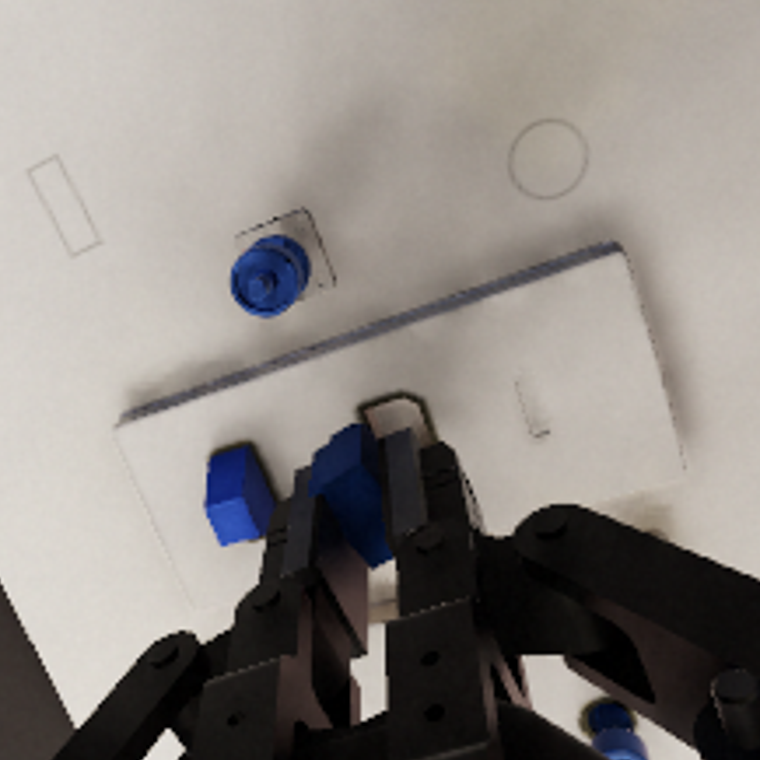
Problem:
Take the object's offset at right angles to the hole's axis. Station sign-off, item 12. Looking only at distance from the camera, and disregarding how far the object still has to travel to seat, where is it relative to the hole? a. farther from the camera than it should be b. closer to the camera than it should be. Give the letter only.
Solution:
a
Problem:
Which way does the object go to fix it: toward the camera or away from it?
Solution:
Toward the camera, 1.9 mm.
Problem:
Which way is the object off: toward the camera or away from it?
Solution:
Away from the camera, 1.9 mm.
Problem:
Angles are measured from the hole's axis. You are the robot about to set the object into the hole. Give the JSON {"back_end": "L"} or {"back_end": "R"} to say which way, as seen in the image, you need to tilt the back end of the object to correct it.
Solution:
{"back_end": "L"}
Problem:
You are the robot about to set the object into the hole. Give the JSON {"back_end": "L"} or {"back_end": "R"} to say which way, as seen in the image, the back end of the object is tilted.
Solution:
{"back_end": "R"}
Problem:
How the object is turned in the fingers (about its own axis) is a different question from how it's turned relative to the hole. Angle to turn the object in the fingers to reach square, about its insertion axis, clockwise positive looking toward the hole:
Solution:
+12°
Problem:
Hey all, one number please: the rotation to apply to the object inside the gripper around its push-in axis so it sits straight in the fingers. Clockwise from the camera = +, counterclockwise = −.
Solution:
12°
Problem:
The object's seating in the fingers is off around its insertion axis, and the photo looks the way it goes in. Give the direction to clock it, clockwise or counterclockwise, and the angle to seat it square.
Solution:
clockwise, 12°
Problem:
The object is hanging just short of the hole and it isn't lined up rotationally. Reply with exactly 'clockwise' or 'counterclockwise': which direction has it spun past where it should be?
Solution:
counterclockwise
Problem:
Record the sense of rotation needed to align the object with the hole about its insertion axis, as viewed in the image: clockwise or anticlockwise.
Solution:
clockwise
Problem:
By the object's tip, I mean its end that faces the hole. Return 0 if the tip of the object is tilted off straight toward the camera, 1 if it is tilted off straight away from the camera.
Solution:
0
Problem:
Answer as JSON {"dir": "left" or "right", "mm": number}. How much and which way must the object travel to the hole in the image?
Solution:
{"dir": "right", "mm": 7.2}
